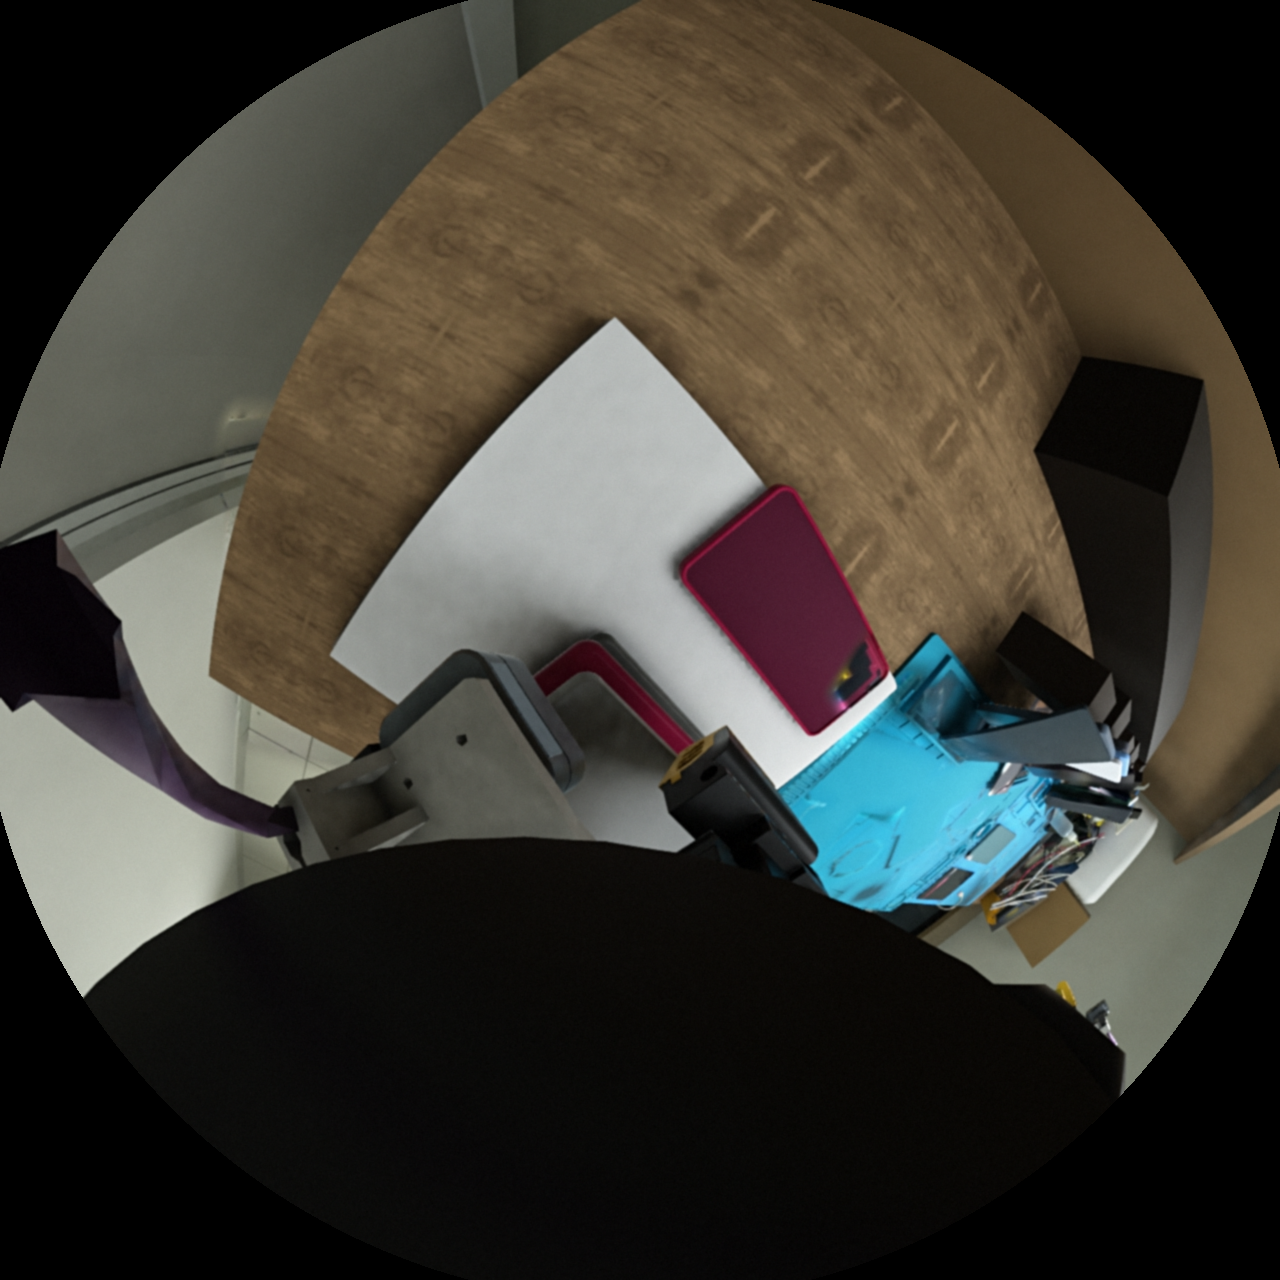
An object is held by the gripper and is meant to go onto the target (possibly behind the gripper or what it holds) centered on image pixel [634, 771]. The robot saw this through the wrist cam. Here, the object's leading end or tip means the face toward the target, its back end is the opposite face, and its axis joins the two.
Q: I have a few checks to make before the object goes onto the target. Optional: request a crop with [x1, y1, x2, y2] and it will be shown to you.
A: [270, 430, 820, 980]
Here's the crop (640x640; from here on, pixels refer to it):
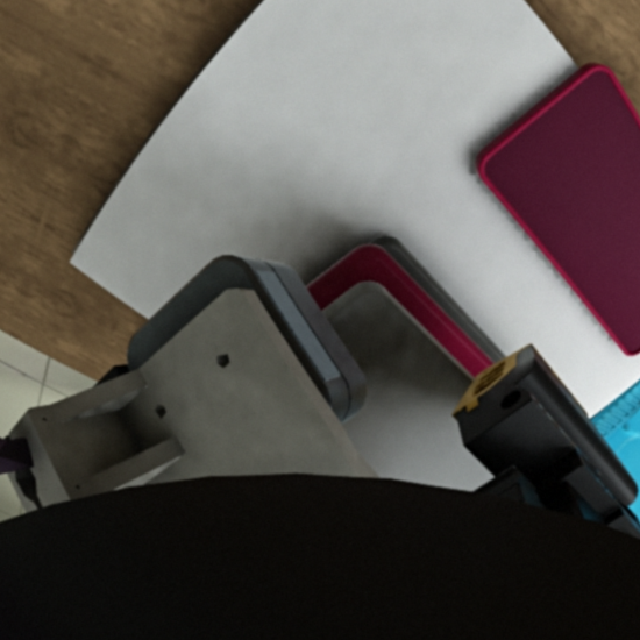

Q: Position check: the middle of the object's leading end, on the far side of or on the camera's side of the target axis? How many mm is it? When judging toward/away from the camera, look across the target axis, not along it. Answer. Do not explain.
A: 16.8 mm to the camera's side

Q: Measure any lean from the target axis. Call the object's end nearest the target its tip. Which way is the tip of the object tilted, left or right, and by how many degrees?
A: Left, 5 degrees

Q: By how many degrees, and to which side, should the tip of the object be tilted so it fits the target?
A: 5° to the right

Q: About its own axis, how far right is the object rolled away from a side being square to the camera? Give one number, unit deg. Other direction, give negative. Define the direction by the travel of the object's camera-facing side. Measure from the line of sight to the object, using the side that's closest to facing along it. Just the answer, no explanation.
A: -24

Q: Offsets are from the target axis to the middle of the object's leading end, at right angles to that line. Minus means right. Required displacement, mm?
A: -7.7 mm

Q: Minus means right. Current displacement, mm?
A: 7.7 mm

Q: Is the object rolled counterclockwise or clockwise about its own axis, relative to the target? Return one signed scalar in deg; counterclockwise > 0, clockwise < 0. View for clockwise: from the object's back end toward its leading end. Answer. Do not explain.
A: -1

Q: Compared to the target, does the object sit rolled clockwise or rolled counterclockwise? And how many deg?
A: 1° clockwise
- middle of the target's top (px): (424, 397)
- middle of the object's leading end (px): (414, 433)
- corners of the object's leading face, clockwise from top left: (219, 389), (369, 270), (555, 454), (441, 527)
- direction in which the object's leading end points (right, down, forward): [-0.26, -0.45, 0.85]
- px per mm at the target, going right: 2.2
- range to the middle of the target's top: 25.0 cm
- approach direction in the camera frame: [-0.18, -0.47, 0.86]
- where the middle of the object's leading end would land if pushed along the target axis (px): (402, 375)
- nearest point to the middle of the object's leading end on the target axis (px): (438, 454)
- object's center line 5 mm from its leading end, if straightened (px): (416, 442)
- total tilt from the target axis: 5°
